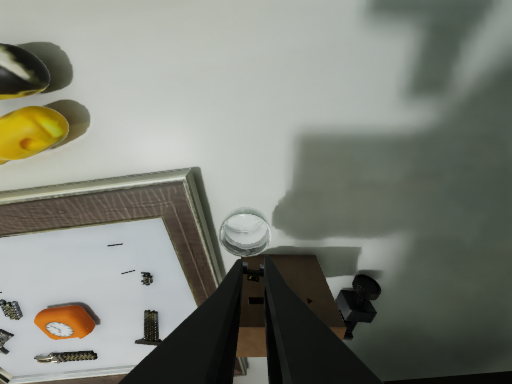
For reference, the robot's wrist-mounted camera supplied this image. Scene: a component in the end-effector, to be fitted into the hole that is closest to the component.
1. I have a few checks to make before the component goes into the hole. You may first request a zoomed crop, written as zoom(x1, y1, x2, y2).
zoom(180, 230, 280, 330)
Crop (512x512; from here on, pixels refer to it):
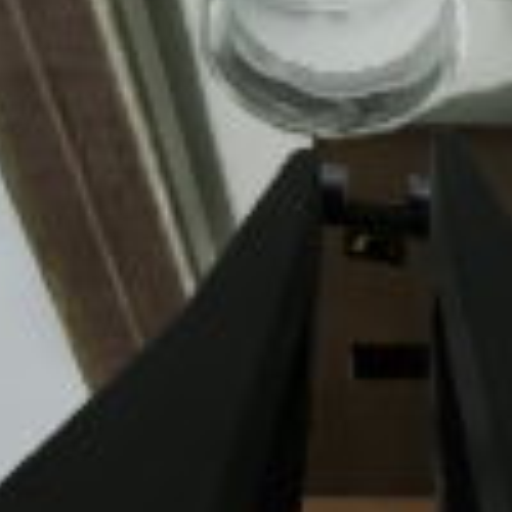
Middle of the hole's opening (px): [412, 362]
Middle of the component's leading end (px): [375, 258]
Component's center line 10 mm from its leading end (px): [376, 192]
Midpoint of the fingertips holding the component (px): [375, 182]
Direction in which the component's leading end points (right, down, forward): [-0.01, 0.92, 0.40]
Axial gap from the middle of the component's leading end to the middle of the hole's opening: 19.6 mm
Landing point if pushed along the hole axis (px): [373, 374]
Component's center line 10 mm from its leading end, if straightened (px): [376, 193]
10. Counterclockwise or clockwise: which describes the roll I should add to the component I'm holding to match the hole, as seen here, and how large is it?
Counterclockwise, 10°.
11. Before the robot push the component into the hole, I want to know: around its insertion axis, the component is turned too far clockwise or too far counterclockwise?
Too far clockwise
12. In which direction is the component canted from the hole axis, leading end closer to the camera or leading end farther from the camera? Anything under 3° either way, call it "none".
none
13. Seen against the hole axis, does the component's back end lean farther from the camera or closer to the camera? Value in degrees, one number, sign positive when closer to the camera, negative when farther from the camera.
0
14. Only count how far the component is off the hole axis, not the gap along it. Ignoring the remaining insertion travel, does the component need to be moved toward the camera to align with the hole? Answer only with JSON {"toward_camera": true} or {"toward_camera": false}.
{"toward_camera": false}
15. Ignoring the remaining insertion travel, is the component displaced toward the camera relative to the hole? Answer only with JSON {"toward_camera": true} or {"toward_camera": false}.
{"toward_camera": true}
